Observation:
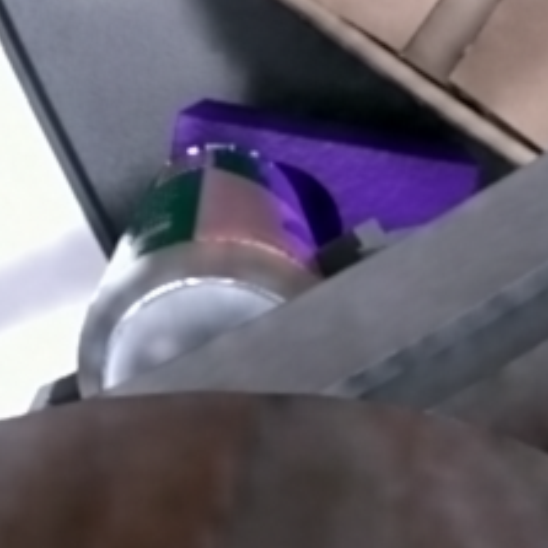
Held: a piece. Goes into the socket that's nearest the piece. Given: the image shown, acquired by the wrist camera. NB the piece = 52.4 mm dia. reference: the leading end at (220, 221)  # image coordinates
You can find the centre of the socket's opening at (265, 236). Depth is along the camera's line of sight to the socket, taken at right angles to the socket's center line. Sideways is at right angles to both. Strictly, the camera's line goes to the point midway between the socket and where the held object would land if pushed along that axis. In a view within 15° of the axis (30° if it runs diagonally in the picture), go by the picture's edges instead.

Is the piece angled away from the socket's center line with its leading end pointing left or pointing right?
left
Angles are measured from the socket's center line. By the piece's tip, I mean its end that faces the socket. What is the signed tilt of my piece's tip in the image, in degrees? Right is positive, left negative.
-7°
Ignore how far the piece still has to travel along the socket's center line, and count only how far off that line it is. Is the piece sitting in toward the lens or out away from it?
in
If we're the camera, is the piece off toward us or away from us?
toward us
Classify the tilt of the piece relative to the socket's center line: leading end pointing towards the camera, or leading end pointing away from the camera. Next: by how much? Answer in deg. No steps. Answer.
4° away
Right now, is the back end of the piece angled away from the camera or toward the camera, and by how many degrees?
Toward the camera, 4 degrees
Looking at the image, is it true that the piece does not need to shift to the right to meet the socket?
No
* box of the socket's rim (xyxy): [189, 160, 343, 308]
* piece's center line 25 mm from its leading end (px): (219, 239)
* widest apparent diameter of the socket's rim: 155 px
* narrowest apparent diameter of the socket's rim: 146 px
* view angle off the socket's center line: 16°
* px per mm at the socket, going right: 2.8
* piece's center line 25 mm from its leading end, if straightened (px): (207, 240)
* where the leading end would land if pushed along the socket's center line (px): (231, 204)
